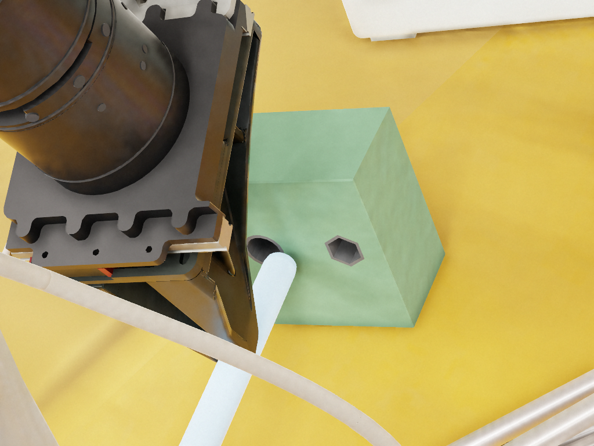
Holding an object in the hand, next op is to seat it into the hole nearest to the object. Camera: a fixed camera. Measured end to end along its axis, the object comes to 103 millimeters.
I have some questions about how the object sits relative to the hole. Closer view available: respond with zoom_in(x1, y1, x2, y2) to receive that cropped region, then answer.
zoom_in(200, 210, 330, 340)
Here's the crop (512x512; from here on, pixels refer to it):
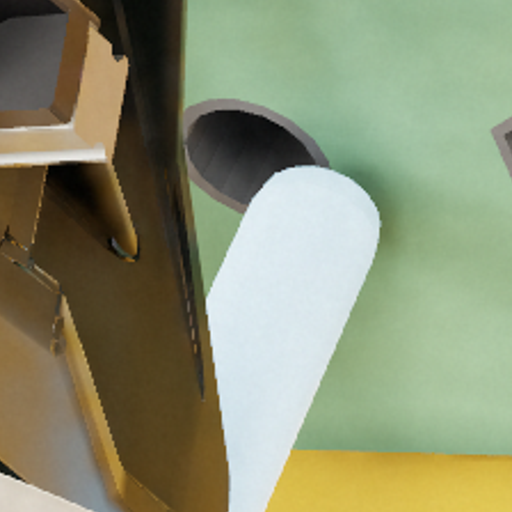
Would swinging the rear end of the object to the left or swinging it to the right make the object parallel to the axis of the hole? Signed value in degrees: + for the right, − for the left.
-3
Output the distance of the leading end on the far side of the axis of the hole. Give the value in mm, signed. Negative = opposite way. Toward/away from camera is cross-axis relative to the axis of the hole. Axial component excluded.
-3.7
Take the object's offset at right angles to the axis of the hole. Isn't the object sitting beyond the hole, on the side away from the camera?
No
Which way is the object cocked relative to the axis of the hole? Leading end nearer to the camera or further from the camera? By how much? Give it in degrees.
2 degrees further
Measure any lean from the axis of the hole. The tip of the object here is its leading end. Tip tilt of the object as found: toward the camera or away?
As found, the tip is tilted 2° away from the camera.
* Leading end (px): (324, 204)
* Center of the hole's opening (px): (252, 160)
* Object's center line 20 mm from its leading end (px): (260, 347)
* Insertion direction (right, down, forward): [0.35, -0.67, 0.65]
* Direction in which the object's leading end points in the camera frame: [0.30, -0.68, 0.67]
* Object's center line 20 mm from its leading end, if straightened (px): (249, 346)
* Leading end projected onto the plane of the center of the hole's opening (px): (337, 178)
